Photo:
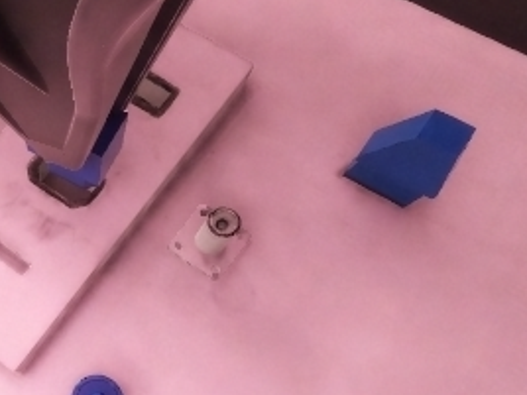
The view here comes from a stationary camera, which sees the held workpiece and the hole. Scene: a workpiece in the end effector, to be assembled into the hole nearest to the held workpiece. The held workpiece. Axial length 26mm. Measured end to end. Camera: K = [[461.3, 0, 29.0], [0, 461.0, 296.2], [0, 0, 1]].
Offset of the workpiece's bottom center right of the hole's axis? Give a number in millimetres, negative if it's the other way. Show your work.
Bottom at (74, 167), hole at (64, 178)
Gap along the axis ≈ 8.5 mm
Pushed straight in, it lands at (75, 181)
Its miss has a component of 10.2 px right
Scale that way ≈ 3.39 px/mm
Offset = 10.2 / 3.39 = 3.0 mm
So: 3.0
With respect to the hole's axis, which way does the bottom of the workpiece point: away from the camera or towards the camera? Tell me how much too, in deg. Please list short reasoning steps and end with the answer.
If it were straight, the workpiece would be seen about 28° from end-on
It's seen about 25° from end-on
Its back end leans 28 - 25 = 3° towards the camera, so its bottom points away from the camera
So: 3° away
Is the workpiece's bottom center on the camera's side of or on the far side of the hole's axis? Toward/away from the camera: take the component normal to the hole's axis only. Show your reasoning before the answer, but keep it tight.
Bottom at (74, 167), hole at (64, 178)
Gap along the axis ≈ 8.5 mm
Pushed straight in, it lands at (75, 181)
Its miss has a component of 4.3 px towards the camera
Scale that way ≈ 3.11 px/mm
Offset = 4.3 / 3.11 = 1.4 mm
So: camera's side
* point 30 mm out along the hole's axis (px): (58, 119)
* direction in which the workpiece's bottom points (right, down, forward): [0.10, 0.17, 0.98]
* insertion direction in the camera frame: [0.12, 0.21, 0.97]
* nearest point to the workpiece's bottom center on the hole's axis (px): (63, 164)
